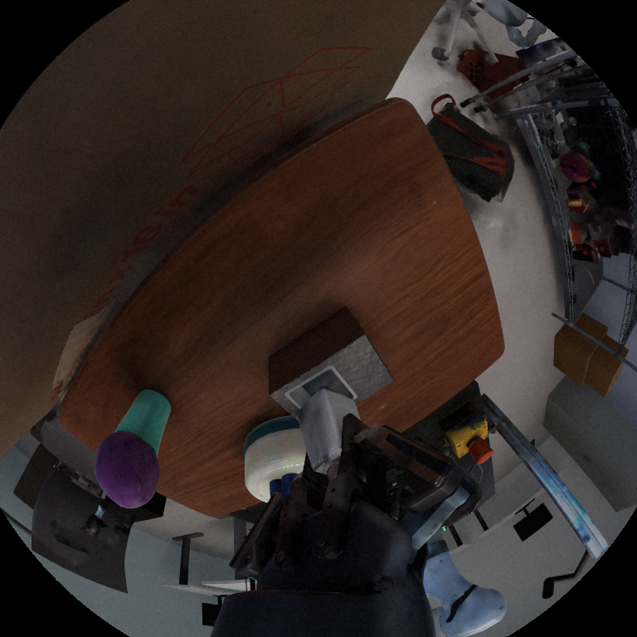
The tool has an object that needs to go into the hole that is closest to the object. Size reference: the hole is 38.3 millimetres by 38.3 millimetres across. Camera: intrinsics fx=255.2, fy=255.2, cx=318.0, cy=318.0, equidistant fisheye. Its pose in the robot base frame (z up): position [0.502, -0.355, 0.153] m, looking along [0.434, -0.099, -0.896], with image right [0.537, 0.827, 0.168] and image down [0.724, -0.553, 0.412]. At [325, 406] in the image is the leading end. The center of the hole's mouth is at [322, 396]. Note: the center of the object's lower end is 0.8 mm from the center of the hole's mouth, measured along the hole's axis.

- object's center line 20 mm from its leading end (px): [330, 424]
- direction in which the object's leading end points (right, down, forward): [-0.17, -0.40, 0.90]
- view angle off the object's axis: 45°
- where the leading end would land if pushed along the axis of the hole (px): [325, 406]
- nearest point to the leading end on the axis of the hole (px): [322, 396]
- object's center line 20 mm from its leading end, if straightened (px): [330, 424]

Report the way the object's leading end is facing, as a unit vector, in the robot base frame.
[0.01, -0.01, -1.00]

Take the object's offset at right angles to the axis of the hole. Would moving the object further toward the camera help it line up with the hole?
Yes

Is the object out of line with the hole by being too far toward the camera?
No

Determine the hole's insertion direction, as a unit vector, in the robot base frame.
[0.00, 0.00, -1.00]

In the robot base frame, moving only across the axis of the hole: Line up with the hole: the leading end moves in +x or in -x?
-x

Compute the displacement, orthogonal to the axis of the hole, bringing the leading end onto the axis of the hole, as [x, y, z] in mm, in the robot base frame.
[-11.0, 4.0, 0.0]

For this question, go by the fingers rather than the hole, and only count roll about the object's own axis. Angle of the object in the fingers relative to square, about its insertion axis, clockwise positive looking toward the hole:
-6°

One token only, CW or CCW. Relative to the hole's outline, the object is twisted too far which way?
CCW

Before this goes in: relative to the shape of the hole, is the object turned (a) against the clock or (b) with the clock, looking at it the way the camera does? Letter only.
a
